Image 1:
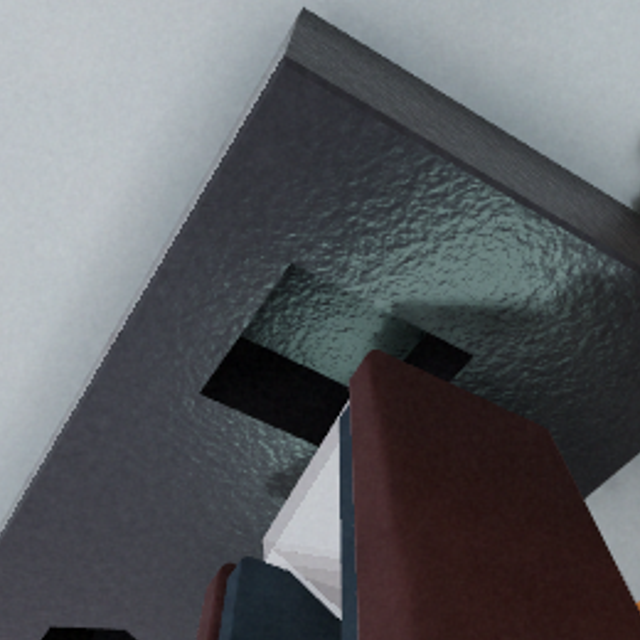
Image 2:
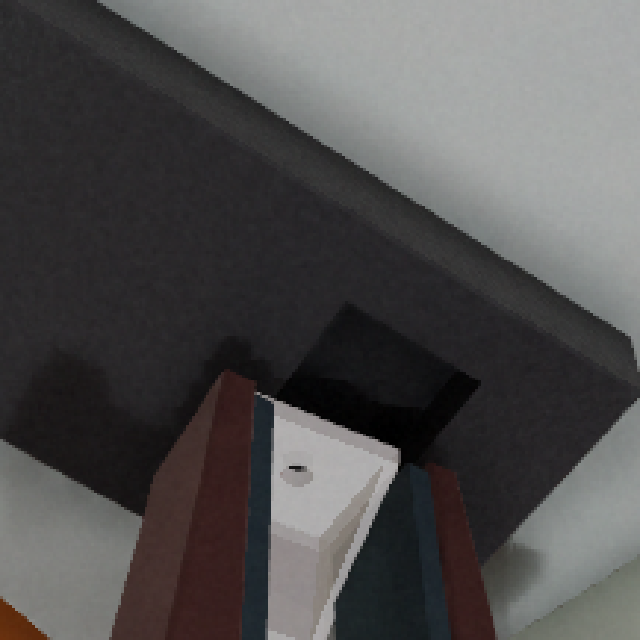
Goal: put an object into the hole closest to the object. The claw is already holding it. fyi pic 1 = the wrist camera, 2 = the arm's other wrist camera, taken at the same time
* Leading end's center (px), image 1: (395, 488)
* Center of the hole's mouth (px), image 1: (333, 375)
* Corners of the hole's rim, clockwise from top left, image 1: (291, 262), (474, 355), (368, 468), (198, 393)
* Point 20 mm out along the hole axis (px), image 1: (316, 539)
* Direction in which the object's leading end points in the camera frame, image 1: [-0.22, -0.45, 0.86]
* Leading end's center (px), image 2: (292, 469)
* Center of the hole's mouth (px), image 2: (368, 401)
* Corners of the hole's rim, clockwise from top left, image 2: (345, 300), (481, 383), (389, 494), (259, 418)
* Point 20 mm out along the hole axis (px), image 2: (355, 488)
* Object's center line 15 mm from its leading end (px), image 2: (281, 559)
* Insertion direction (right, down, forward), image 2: [0.11, -0.46, 0.88]
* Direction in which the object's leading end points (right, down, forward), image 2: [0.07, -0.66, 0.75]
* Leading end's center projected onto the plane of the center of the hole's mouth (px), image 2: (298, 439)
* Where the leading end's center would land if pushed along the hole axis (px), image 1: (395, 437)

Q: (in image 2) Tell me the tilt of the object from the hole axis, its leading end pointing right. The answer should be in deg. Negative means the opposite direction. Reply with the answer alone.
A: -4.2

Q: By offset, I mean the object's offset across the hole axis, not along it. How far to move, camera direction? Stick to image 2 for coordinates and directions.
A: 8 mm toward the camera.

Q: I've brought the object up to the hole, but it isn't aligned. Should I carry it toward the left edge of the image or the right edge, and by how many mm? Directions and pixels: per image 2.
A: The right edge, 9 mm

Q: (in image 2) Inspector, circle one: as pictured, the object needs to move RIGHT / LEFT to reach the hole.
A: Right

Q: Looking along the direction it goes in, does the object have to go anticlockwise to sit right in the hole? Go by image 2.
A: No

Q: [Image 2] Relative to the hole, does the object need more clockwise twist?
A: Yes.

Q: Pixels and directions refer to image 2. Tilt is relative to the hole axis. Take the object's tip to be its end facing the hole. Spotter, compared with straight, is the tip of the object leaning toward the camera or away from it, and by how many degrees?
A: Toward the camera, 13.5°

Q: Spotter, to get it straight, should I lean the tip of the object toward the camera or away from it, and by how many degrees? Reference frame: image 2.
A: Away from the camera, 13.5°
